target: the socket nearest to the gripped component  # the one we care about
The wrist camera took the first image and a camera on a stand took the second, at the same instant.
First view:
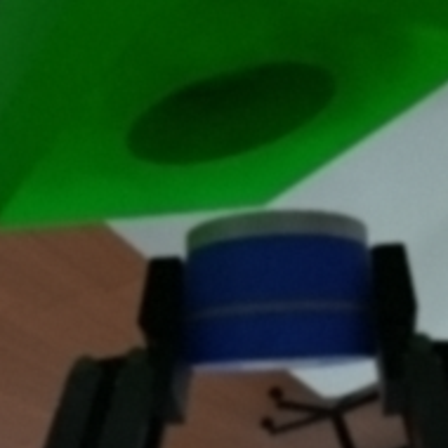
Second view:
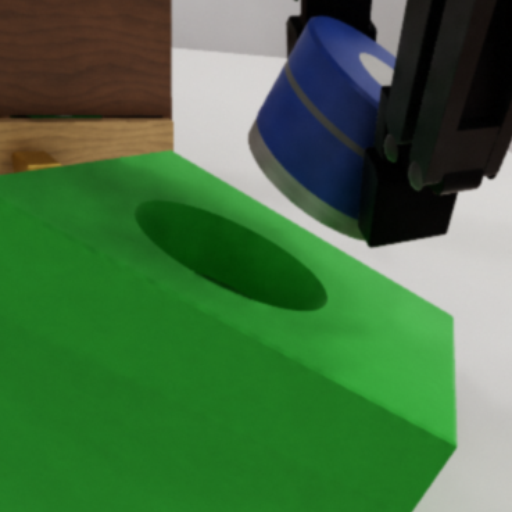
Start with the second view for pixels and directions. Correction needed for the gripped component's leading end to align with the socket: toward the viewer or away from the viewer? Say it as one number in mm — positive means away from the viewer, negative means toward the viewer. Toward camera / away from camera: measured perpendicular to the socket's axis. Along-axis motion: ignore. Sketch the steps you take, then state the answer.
The second view: leading end at [325, 182], socket at [238, 254]
The first view: leading end at [276, 234], socket at [232, 119]
Let g be the gap along the axis, d the offset away from the second view's camera, and s the offset to the right in the second view
s ≈ 9.9 mm
In the second view it looks 23.6 mm out along the axis: 0.95 g + 0.32 d - 0.01 s = 23.6
In the first view it looks 1.4 mm across the axis (right is positive): 0.84 d - 0.55 s = 1.4
Solving: g = 22.2 mm, d = 8.1 mm
Final answer: -8.1

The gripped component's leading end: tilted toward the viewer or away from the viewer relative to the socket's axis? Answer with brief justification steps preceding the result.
If it were straight, the gripped component would be seen about 80° from end-on
It's seen about 66° from end-on
Its tail end leans 80 - 66 = 14° toward the viewer, so its leading end points away from the viewer
Final answer: away

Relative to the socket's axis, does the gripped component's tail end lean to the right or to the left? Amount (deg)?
6 degrees right

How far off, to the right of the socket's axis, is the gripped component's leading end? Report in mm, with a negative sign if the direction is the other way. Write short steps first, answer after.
Leading end at [325, 182], socket at [238, 254]
Gap along the axis ≈ 22.3 mm
Pushed straight in, it lands at [284, 265]
Its miss has a component of 45.7 px to the right
Scale that way ≈ 4.6 px/mm
Offset = 45.7 / 4.6 = 9.9 mm
Final answer: +9.9
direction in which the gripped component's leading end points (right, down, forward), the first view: [-0.04, -0.92, 0.39]
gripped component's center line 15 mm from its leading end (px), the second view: [361, 128]
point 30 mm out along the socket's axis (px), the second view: [296, 130]
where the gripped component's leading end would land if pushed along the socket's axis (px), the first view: [245, 138]

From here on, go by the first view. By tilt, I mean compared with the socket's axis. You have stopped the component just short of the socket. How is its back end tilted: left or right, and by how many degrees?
Left, 15°
